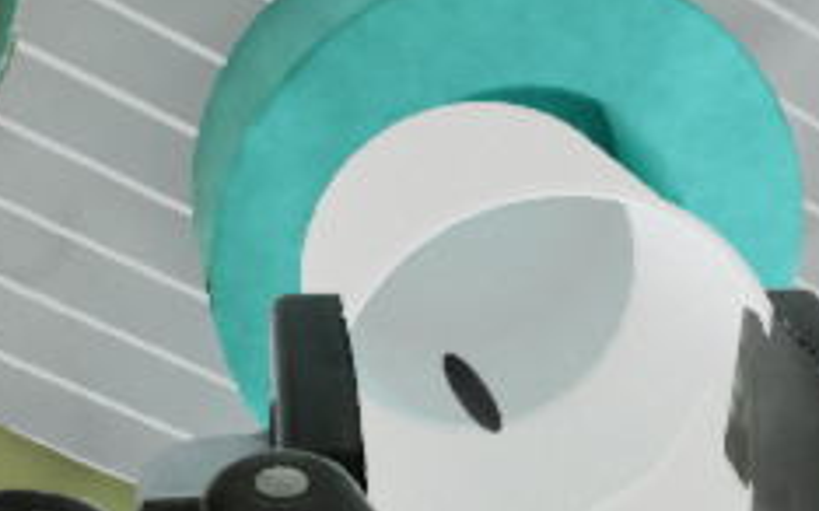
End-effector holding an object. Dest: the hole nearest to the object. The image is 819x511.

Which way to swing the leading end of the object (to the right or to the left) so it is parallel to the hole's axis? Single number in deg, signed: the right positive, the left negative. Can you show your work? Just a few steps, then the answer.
Leading end at (471, 272)
30 mm back along its center line: (514, 351)
If it were straight, that would be at (533, 367)
The difference has a component of 19.4 px to the left
At about 8.86 px/mm, that's 19.4 / 8.86 = 2.2 mm
Its rear end leans asin(2.2 / 30) = 4° that way, so its leading end points to the right
Final answer: -4
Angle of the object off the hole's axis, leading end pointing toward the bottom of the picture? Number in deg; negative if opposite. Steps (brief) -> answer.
Leading end at (471, 272)
30 mm back along its center line: (514, 351)
If it were straight, that would be at (533, 367)
The difference has a component of 16.4 px toward the top of the picture
At about 8.32 px/mm, that's 16.4 / 8.32 = 2.0 mm
Its rear end leans asin(2.0 / 30) = 4° that way, so its leading end points toward the bottom of the picture
Final answer: 4
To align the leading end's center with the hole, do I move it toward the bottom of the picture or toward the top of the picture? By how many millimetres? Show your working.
Leading end at (471, 272), hole at (511, 265)
Gap along the axis ≈ 3.3 mm
Pushed straight in, it lands at (465, 263)
Its miss has a component of 3.0 px toward the top of the picture
Scale that way ≈ 7.26 px/mm
Offset = 3.0 / 7.26 = 0.4 mm
Final answer: Down, 0.4 mm
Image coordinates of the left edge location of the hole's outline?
(331, 271)
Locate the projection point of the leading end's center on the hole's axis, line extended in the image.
(518, 273)
